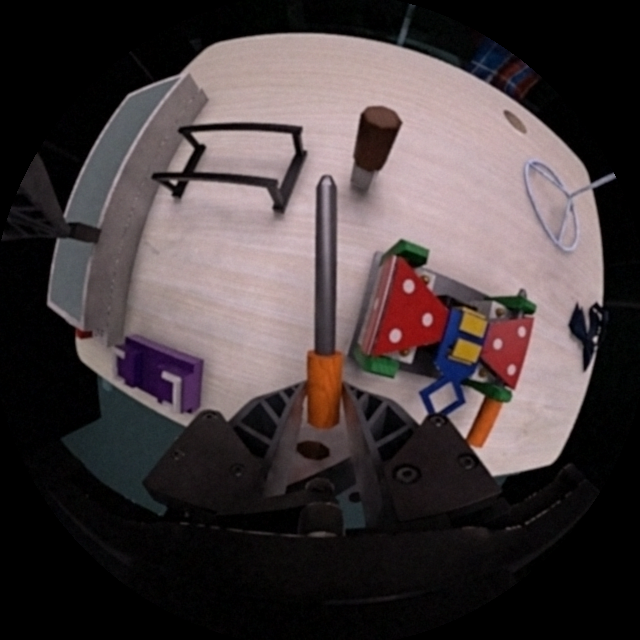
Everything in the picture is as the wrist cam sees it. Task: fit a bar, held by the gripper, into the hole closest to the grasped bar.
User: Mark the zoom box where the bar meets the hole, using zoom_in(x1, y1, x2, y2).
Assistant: zoom_in(230, 280, 430, 480)
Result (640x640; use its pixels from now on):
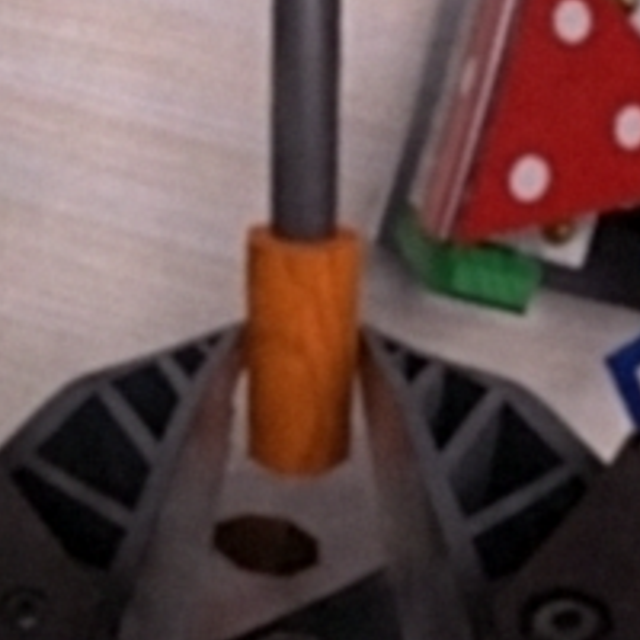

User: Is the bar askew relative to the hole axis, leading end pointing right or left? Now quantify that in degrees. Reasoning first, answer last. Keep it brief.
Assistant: Leading end at [299, 448]
50 mm back along its center line: [304, 161]
If it were straight, that would be at [363, 161]
The difference has a component of 56.4 px left
At about 6.64 px/mm, that's 56.4 / 6.64 = 8.5 mm
Its rear end leans asin(8.5 / 50) = 10° that way, so its leading end points right
Answer: right, 10 degrees

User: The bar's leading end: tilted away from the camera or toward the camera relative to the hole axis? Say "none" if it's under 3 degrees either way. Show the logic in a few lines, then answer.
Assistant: If it were straight, the bar would be seen about 62° from end-on
It's seen about 55° from end-on
Its rear end leans 62 - 55 = 7° toward the camera, so its leading end points away from the camera
Answer: away
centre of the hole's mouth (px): [266, 543]
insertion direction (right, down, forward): [-0.19, 0.98, 0.06]
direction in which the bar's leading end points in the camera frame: [-0.01, 0.99, 0.16]
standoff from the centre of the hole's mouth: 19.4 mm
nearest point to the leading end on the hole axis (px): [288, 454]
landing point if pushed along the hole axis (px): [277, 537]
